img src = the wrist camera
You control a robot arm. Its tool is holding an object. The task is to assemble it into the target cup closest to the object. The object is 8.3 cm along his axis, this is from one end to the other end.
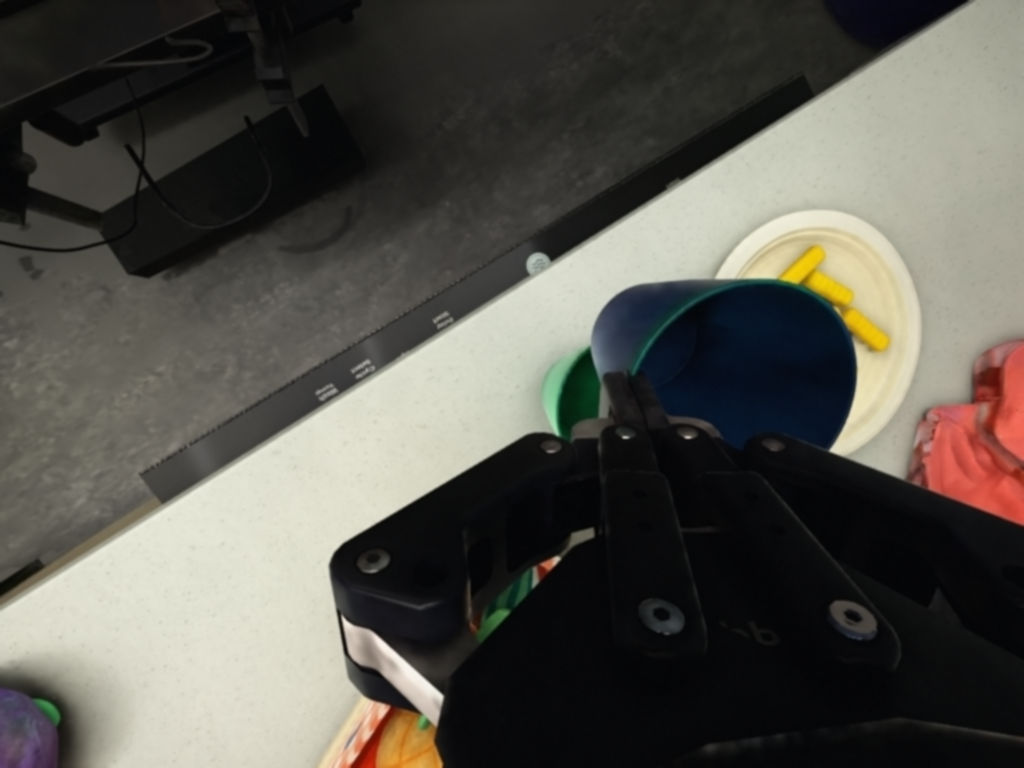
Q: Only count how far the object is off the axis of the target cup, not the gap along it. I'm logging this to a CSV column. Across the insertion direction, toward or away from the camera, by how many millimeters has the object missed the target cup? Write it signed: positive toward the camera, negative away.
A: 11.4
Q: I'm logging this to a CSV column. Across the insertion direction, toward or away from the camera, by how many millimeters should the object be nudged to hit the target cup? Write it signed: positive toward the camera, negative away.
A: -11.4
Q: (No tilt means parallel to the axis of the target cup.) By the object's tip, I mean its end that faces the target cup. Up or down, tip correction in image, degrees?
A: Down 14°
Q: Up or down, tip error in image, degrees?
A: Up 14°
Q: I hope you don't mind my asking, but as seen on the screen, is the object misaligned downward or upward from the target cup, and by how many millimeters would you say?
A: Upward, 35.3 mm
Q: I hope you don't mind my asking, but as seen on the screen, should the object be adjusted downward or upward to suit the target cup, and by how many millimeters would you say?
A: Downward, 35.3 mm
